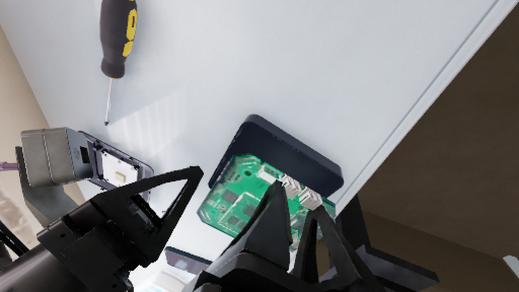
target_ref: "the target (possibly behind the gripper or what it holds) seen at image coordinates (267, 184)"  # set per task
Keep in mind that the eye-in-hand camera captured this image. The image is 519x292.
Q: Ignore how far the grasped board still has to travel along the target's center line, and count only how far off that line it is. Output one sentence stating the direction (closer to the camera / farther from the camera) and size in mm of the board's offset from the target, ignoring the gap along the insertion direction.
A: The board is 7 mm farther from the camera.
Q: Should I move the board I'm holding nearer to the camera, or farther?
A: I should move it nearer.
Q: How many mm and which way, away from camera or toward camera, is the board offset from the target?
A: 7 mm away from the camera.
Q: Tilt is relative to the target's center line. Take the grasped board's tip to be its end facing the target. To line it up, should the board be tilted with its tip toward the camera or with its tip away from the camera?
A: Tilt it 3° with its tip toward the camera.
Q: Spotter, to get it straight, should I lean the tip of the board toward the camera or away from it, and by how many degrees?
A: Toward the camera, 3°
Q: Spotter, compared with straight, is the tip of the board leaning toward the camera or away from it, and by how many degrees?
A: Away from the camera, 3°
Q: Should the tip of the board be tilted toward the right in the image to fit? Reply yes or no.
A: yes
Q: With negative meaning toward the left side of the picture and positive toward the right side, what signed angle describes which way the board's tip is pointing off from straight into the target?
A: -4°
